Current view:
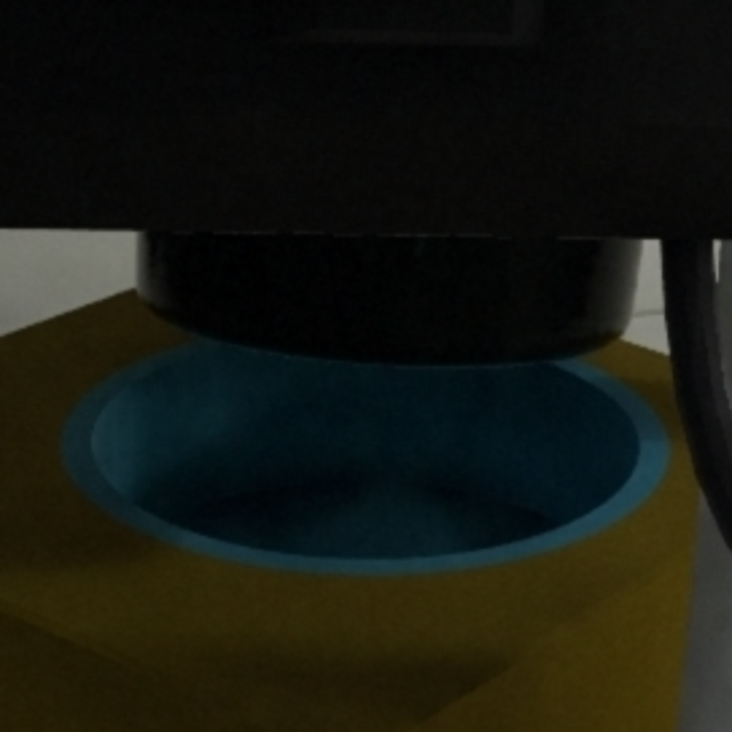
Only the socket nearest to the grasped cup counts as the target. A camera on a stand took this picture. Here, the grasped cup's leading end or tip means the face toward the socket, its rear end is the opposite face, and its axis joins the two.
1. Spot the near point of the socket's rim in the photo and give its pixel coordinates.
(364, 559)
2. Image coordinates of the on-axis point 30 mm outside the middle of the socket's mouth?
(376, 233)
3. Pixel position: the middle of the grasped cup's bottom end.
(385, 320)
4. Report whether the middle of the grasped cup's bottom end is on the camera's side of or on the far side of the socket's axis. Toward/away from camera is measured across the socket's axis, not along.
far side
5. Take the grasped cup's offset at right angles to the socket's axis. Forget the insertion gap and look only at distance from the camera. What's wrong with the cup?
Too far from the camera.
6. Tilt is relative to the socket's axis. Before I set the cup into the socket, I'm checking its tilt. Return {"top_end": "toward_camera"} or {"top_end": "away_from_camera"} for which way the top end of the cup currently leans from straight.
{"top_end": "away_from_camera"}
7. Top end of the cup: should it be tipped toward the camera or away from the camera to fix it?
toward
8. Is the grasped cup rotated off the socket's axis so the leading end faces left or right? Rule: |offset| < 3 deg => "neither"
neither
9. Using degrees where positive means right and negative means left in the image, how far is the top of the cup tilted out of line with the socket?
2°
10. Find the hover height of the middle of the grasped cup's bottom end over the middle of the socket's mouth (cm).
1.17
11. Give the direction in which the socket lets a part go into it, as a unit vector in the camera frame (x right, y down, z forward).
[-0.07, 0.95, 0.29]
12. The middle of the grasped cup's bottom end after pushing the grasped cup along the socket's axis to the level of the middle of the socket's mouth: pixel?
(383, 396)
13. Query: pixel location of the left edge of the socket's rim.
(92, 431)
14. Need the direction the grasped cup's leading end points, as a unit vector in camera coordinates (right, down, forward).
[-0.09, 0.99, 0.10]
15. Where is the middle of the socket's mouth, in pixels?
(369, 434)
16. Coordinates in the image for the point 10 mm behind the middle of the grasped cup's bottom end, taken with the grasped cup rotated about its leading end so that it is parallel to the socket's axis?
(388, 255)
